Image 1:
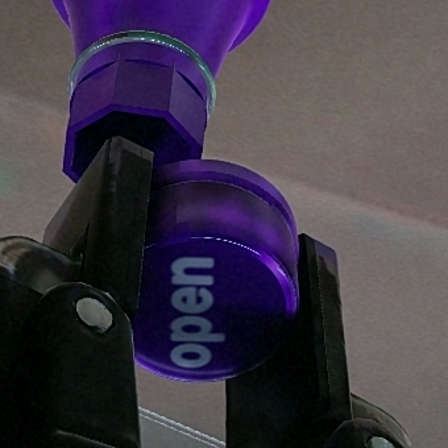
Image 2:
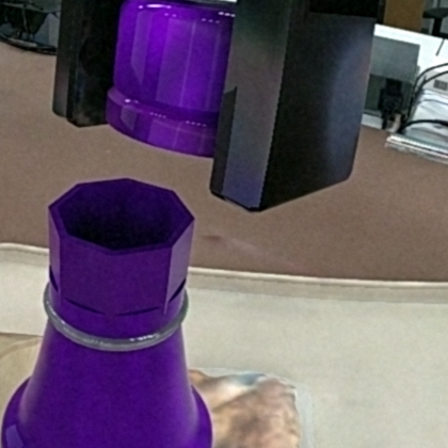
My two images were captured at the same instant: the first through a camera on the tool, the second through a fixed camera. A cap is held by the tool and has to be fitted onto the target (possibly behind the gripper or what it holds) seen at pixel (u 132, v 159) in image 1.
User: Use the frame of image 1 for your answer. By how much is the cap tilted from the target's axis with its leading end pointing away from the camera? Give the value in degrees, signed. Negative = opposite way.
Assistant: 9.1
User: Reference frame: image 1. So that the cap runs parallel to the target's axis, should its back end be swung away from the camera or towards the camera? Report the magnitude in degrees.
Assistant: away, 9.1°
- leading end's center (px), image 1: [202, 239]
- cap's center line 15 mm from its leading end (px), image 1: [200, 301]
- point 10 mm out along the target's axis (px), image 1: [126, 200]
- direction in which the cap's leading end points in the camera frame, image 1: [-0.04, -0.46, 0.89]
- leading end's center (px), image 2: [206, 127]
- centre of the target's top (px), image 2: [121, 213]
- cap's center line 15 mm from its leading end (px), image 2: [220, 22]
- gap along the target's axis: 17.7 mm
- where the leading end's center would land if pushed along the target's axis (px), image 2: [194, 230]
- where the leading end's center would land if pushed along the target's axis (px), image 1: [207, 164]
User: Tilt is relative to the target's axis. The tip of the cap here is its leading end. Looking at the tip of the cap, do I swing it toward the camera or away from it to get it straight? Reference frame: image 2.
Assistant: Away
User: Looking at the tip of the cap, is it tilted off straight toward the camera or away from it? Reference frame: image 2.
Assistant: Toward
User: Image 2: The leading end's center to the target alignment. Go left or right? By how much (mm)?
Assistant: left, 12.0 mm
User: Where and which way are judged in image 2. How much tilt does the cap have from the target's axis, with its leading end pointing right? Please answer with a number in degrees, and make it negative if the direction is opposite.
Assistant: -3.5
